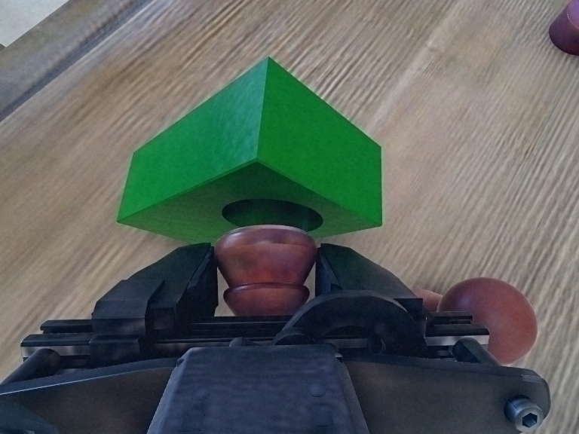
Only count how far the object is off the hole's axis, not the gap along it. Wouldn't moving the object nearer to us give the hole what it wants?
No

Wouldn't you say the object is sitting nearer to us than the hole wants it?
Yes

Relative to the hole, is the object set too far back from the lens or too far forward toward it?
Too far forward toward the lens, 7.4 mm.

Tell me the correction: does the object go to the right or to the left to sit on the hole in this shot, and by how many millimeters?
To the right, 1.8 millimeters

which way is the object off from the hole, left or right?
left

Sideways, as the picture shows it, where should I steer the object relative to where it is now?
Further right

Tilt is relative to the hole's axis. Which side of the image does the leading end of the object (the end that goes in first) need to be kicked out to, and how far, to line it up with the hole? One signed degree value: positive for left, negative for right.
-6.6°
